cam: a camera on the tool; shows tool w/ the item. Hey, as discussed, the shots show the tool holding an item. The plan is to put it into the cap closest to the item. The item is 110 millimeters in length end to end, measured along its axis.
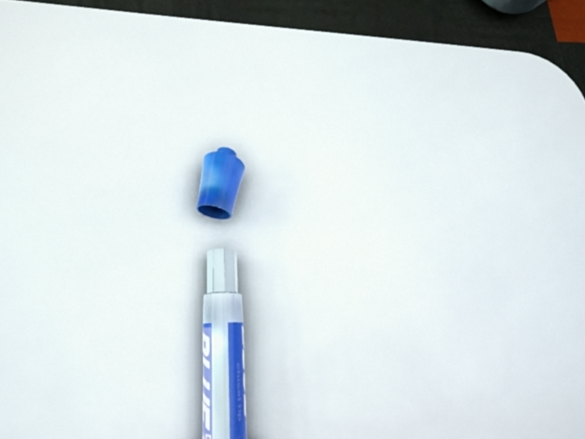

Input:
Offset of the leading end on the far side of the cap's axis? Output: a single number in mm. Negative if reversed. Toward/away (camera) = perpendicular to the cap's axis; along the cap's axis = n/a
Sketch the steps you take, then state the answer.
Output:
Leading end at (222, 252), cap at (214, 212)
Gap along the axis ≈ 16.3 mm
Pushed straight in, it lands at (229, 217)
Its miss has a component of 1.3 px away from the camera
Scale that way ≈ 0.8 px/mm
Offset = 1.3 / 0.8 = 1.6 mm
Final answer: 1.6
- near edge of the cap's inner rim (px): (214, 206)
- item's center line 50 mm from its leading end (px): (223, 370)
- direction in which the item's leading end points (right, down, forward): [-0.03, -0.99, 0.16]
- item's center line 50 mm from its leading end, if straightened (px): (198, 368)
